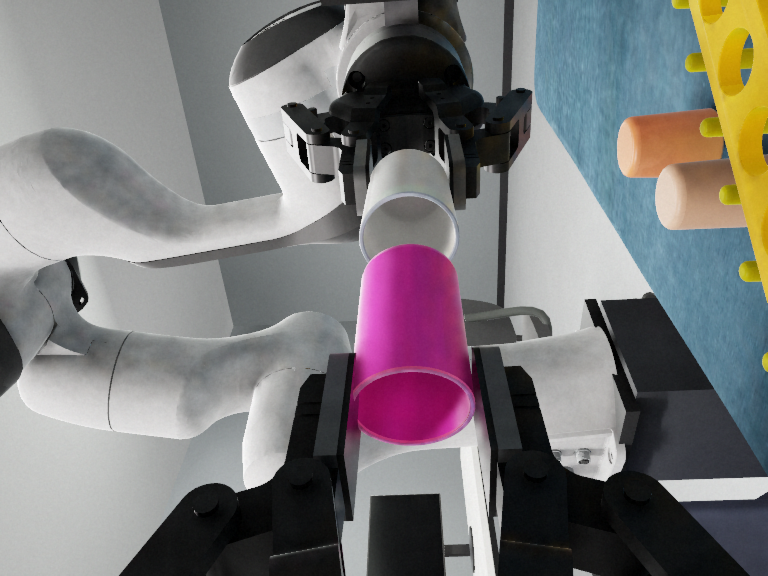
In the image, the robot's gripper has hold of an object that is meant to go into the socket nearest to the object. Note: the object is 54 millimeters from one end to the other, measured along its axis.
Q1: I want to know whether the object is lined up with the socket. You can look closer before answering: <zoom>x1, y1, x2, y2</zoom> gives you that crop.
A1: <zoom>230, 120, 560, 450</zoom>
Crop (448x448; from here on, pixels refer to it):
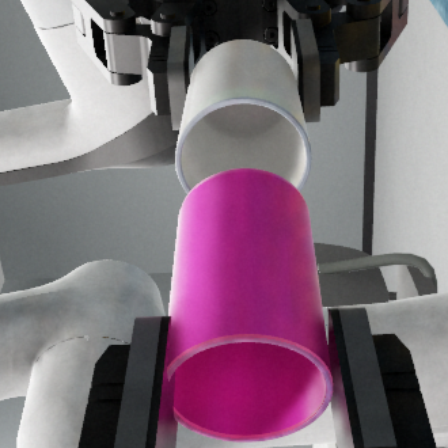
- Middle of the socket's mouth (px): (243, 161)
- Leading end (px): (243, 210)
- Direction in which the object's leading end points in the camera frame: [0.00, -0.68, 0.73]
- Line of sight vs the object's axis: 42°
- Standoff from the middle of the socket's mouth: 31.4 mm
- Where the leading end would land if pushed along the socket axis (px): (241, 149)

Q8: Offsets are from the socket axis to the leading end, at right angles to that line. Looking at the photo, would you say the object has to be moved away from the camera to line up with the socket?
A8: Yes

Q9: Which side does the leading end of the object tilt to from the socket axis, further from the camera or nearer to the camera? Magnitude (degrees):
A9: 11° nearer
